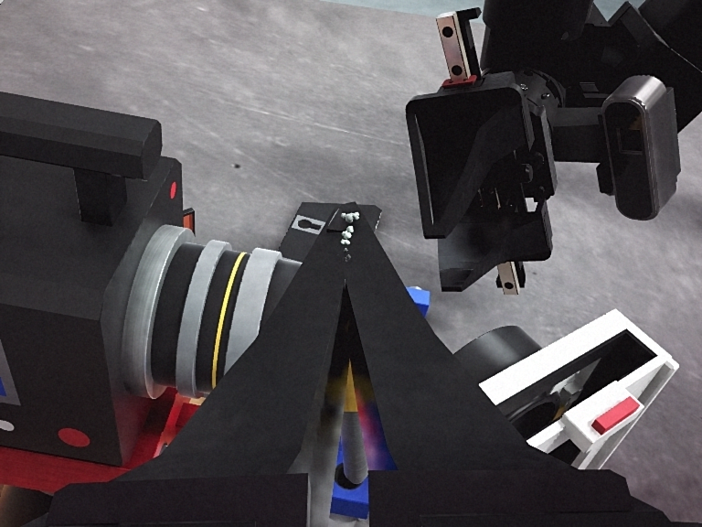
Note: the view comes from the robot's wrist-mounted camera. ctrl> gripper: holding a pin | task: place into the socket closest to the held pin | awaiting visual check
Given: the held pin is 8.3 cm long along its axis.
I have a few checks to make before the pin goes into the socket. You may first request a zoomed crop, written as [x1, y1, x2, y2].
[280, 377, 430, 527]
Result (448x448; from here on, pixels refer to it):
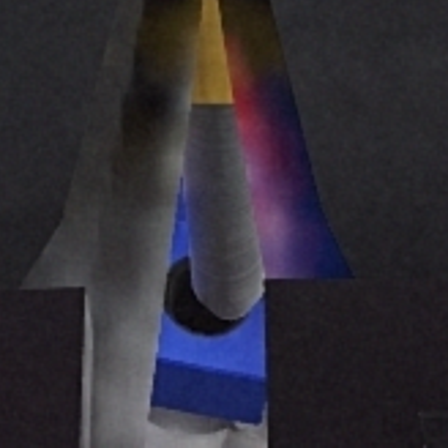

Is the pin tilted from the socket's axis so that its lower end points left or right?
right

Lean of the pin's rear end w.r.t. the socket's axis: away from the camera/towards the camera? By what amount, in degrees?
9° towards

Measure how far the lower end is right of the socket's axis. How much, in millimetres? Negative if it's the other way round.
+2.4

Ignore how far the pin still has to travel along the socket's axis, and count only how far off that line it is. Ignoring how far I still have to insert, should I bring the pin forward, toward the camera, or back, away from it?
I should bring it back.

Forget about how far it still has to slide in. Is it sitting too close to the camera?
Yes
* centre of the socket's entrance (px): (205, 295)
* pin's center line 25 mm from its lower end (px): (223, 179)
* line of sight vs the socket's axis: 31°
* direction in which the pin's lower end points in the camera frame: [0.03, 0.65, 0.76]
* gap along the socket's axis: 12.0 mm
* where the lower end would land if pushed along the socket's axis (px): (213, 363)
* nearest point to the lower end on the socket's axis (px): (222, 230)
